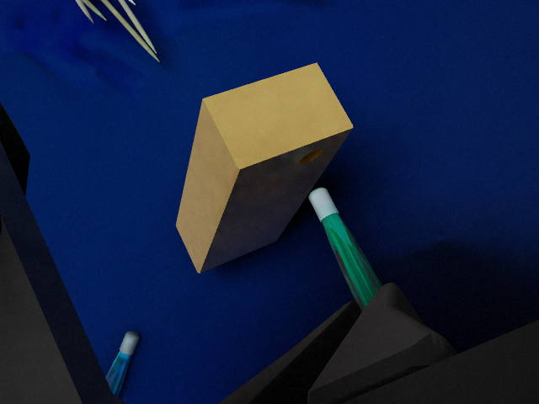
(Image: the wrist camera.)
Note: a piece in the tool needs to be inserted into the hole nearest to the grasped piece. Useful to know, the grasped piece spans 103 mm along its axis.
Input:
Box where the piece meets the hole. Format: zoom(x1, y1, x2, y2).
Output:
zoom(240, 140, 400, 300)
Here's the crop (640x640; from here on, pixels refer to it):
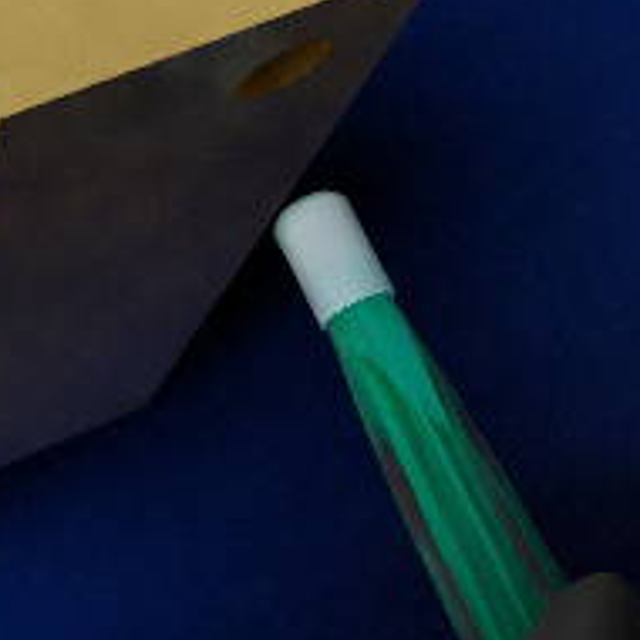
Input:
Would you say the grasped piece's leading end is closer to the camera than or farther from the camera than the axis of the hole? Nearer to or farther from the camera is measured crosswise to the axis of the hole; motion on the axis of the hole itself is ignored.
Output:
farther
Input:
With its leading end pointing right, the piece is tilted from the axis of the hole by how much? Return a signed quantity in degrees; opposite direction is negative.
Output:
1.1
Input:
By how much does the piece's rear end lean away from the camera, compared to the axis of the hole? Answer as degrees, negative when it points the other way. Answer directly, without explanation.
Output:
-1.9
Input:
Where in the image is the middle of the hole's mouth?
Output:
x=283, y=69
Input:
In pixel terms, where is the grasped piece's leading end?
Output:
x=303, y=202
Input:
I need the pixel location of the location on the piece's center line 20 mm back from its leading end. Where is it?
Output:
x=439, y=469
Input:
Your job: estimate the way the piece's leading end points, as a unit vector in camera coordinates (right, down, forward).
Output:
[-0.42, -0.86, 0.29]
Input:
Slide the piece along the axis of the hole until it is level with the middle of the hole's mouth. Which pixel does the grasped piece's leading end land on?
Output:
x=262, y=127
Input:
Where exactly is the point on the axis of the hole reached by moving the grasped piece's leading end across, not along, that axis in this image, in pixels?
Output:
x=326, y=148
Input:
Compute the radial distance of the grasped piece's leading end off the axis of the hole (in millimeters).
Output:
10
